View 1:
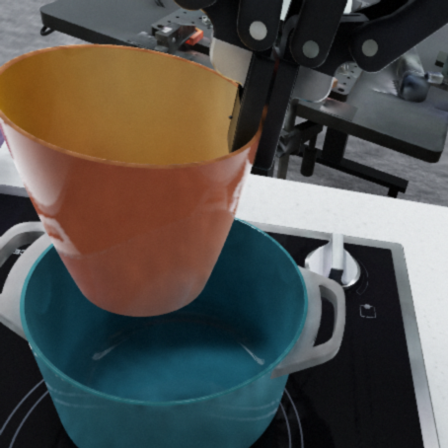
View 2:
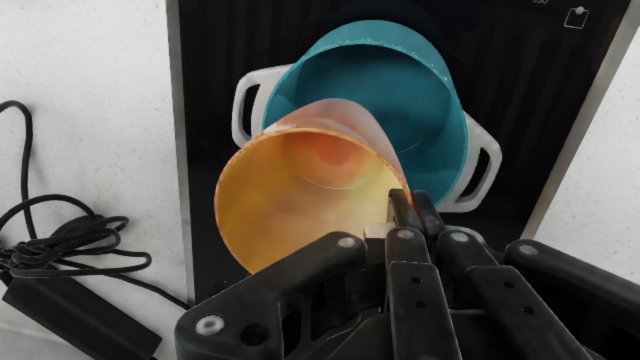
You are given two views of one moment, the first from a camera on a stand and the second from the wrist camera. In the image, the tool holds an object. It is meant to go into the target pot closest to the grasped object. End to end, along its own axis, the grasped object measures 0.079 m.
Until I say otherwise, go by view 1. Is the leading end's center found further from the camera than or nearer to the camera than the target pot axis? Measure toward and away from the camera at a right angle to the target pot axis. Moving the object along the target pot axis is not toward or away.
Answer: Further
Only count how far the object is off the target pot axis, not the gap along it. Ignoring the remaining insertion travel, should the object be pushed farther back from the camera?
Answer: No.
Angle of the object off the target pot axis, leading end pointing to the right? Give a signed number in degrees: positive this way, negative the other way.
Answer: -1
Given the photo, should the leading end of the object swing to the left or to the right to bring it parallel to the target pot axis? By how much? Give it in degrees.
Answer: 1 degree right
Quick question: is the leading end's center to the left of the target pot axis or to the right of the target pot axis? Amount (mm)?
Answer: 12.6 mm left
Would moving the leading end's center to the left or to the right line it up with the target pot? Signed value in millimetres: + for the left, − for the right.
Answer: -12.6
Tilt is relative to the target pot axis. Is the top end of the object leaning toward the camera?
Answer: No
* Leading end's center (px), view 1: (144, 274)
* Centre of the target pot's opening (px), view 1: (177, 288)
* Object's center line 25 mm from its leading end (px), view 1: (143, 228)
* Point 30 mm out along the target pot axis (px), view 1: (176, 236)
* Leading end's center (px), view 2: (336, 141)
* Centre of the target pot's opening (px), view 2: (360, 146)
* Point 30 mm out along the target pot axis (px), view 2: (354, 172)
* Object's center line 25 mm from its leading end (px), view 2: (330, 162)
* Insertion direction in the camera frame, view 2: [0.18, -0.50, 0.84]
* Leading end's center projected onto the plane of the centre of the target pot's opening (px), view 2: (337, 138)
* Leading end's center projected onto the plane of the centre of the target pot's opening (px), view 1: (145, 281)
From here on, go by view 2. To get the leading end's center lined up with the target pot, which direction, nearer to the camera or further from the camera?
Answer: Further
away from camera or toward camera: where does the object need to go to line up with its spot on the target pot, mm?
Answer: away from camera, 0.9 mm
